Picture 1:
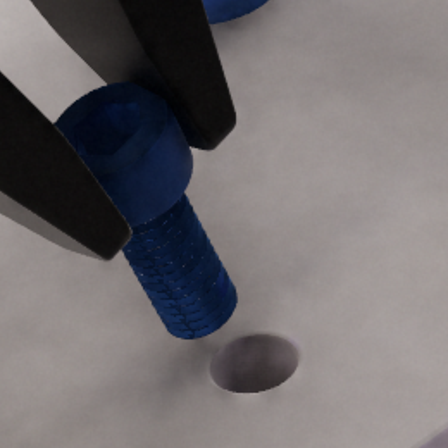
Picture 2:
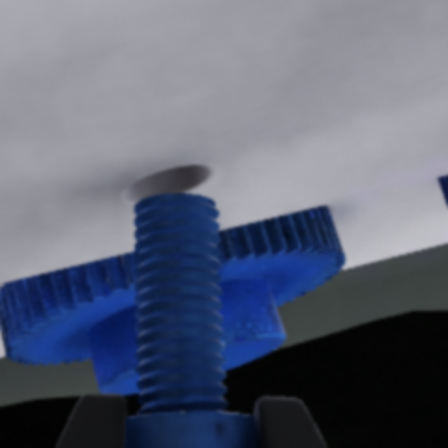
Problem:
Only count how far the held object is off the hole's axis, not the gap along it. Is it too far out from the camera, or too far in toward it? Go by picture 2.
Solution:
Too far in toward the camera, 6.4 mm.
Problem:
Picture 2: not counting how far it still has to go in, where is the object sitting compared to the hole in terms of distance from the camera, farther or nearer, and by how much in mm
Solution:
nearer, 6.4 mm
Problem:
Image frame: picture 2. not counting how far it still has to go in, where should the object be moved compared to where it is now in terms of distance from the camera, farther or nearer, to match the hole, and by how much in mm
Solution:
farther, 6.4 mm
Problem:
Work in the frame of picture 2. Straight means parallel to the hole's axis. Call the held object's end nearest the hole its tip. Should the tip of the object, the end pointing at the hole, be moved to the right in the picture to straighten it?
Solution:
No
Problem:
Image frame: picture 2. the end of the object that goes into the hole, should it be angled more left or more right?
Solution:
left
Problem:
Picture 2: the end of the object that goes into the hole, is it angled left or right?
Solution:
right
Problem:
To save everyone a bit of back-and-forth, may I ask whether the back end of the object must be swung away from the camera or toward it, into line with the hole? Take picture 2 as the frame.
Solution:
Away
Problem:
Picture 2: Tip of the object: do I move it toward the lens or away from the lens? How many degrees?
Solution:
Toward the lens, 2°
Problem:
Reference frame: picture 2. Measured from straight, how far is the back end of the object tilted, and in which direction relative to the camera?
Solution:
2°, toward the camera
